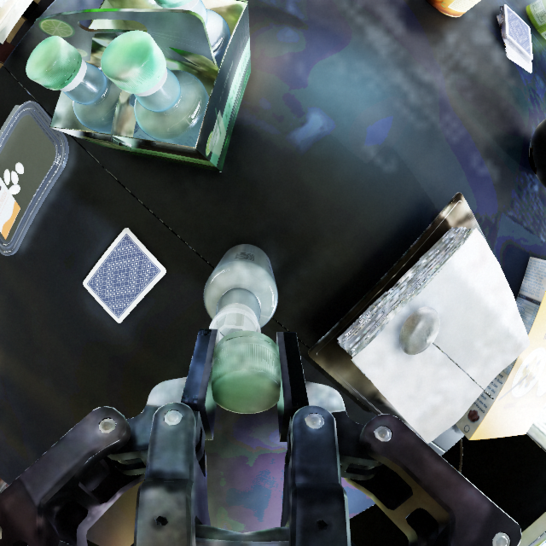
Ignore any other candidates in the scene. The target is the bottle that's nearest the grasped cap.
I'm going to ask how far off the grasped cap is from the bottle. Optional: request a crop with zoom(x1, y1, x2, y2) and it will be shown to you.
zoom(190, 290, 330, 430)
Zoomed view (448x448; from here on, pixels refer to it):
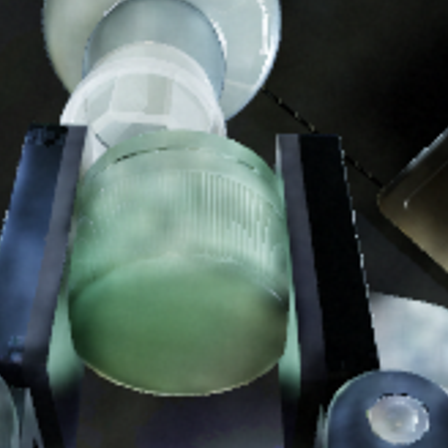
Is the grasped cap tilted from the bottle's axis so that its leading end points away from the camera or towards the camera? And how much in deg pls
towards, 14 deg
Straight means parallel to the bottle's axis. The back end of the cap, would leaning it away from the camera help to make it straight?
No
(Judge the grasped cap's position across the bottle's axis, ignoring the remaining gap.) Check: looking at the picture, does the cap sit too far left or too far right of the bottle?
Too far right
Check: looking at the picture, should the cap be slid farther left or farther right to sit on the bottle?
Farther left
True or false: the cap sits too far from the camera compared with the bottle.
False
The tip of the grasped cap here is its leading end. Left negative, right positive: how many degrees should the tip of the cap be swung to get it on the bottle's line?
2°
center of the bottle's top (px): [136, 179]
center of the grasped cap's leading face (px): [180, 207]
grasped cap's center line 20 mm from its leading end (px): [178, 335]
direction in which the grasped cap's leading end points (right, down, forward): [-0.06, -0.45, 0.89]
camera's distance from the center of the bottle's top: 12.1 cm
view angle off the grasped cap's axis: 44 deg
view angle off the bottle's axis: 28 deg
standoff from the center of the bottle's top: 10 mm
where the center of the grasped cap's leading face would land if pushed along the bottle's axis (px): [182, 171]
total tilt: 14 deg
